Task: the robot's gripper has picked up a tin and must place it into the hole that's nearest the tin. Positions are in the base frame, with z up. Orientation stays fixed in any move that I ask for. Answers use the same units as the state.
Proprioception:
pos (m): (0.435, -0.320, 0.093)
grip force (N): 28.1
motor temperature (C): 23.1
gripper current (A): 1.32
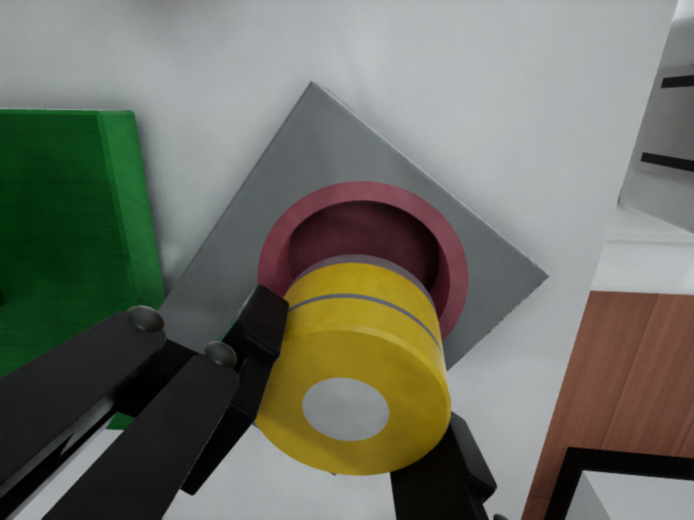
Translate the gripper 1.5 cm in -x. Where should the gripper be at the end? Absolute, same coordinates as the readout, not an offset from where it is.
(0.420, -0.320, 0.093)
